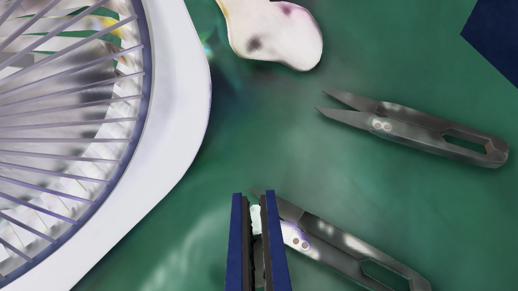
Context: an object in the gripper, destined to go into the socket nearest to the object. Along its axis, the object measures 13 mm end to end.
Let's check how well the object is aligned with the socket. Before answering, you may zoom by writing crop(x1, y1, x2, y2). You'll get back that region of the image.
crop(220, 180, 320, 280)
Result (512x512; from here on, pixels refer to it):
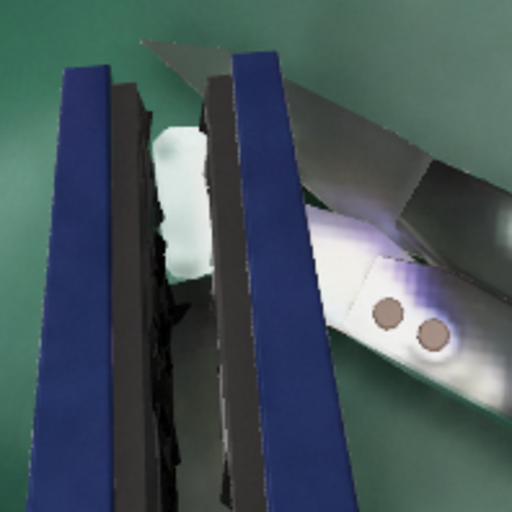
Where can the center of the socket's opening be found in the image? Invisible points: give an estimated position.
(159, 322)
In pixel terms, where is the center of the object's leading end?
(197, 273)
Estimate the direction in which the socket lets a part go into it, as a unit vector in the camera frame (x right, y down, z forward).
[0.18, 0.85, 0.49]
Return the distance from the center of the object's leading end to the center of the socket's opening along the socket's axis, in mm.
6.8
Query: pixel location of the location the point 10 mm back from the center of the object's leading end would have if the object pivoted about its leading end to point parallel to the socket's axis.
(174, 181)
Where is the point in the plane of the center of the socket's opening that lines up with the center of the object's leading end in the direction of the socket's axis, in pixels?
(211, 332)
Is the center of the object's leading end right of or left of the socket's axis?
right
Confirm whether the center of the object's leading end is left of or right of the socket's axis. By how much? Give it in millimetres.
4.1 mm right
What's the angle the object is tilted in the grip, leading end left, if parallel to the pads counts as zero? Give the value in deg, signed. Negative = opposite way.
-0.1
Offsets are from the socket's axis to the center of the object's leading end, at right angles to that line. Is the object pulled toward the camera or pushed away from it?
pulled
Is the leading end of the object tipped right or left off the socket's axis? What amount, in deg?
7.4 degrees left
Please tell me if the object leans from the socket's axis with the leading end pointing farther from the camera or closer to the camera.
closer
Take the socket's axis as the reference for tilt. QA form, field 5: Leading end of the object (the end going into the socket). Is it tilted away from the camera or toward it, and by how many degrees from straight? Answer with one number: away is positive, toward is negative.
-12.6°
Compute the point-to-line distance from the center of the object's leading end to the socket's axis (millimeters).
5.0
